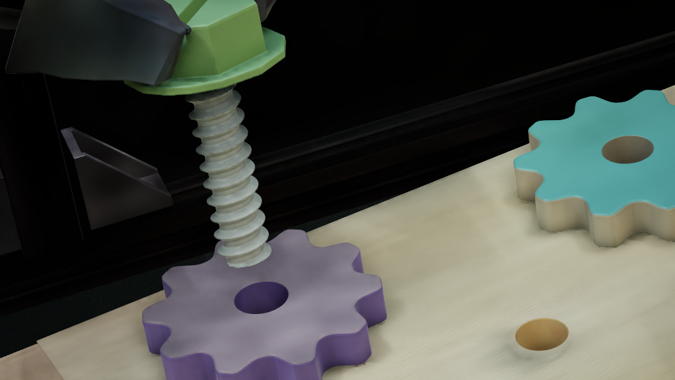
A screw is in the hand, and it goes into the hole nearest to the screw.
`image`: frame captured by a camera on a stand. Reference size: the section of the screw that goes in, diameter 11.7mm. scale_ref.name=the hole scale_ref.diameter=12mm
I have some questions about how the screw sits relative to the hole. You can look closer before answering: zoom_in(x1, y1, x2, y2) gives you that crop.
zoom_in(50, 40, 390, 380)
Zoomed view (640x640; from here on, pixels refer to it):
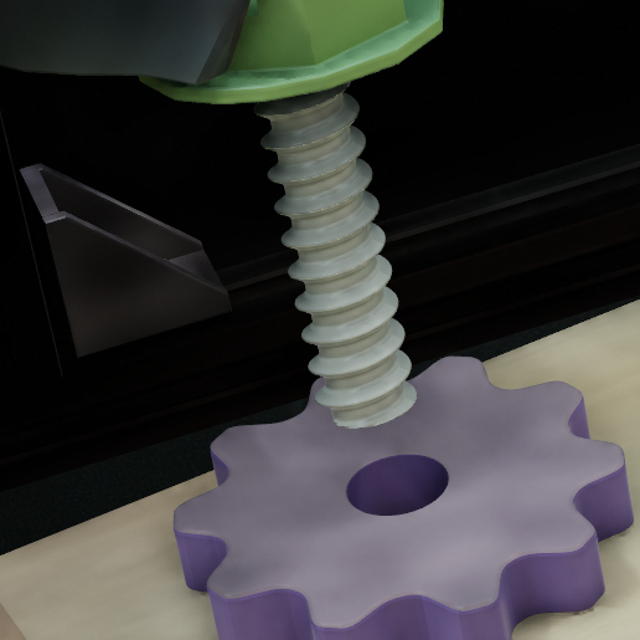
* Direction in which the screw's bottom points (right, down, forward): [0.17, 0.91, 0.38]
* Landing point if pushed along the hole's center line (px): (387, 479)

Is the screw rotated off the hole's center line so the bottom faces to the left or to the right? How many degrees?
0°
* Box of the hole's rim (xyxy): [346, 453, 447, 514]

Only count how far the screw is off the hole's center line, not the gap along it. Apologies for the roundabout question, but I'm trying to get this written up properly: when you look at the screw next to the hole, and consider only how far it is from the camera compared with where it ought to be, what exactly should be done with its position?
Move it closer to the camera

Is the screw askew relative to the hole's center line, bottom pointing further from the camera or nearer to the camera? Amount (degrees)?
Nearer, 10°
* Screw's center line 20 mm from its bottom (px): (341, 252)
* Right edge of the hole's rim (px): (448, 473)
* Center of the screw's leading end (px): (373, 409)
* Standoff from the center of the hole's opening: 10 mm
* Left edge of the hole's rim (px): (346, 494)
